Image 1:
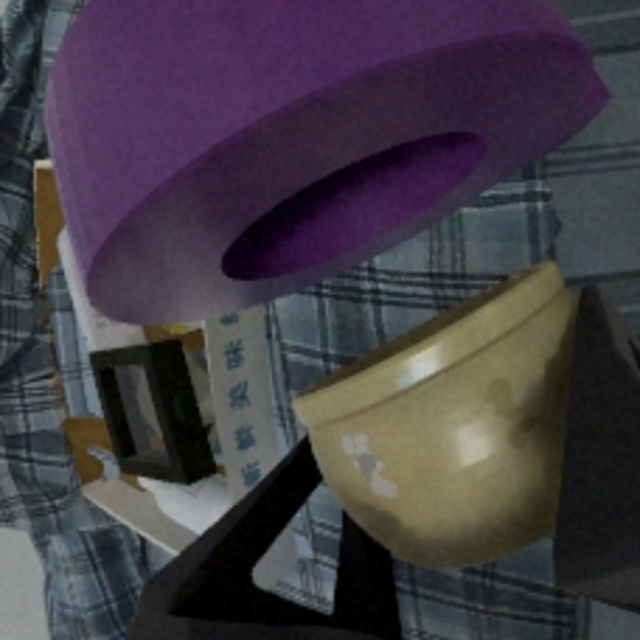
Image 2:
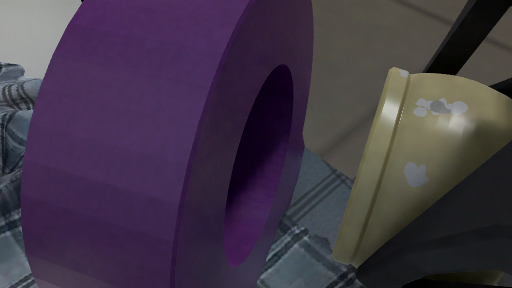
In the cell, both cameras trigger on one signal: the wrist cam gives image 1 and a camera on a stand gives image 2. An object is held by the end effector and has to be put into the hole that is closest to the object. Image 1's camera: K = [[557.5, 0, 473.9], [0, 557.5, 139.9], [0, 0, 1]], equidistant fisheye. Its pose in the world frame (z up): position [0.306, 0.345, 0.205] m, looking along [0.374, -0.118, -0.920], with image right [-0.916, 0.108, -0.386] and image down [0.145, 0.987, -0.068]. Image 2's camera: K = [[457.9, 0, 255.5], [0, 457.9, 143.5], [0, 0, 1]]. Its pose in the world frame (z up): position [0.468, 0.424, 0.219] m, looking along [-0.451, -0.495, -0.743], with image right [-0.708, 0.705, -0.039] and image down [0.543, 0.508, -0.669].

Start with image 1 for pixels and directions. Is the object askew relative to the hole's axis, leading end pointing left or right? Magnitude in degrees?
Left, 1°

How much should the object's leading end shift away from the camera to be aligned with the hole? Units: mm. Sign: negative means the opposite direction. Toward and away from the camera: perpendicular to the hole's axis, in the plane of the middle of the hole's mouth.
9.9

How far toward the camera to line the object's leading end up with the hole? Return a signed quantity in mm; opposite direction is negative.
-9.9

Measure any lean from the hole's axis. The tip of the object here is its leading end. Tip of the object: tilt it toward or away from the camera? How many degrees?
Away, 4°

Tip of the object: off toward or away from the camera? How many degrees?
Toward, 4°
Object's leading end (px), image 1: [421, 330]
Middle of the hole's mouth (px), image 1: [358, 214]
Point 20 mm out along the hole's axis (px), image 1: [392, 281]
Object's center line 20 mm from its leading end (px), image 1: [462, 401]
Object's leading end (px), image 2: [359, 163]
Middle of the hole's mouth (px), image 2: [263, 165]
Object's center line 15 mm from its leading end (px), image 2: [401, 176]
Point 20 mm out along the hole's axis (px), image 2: [314, 178]
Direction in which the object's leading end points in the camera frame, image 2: [-0.93, -0.29, 0.22]
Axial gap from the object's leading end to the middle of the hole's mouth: 34.8 mm
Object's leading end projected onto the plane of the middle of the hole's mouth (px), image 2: [268, 141]
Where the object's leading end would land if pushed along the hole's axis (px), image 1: [355, 205]
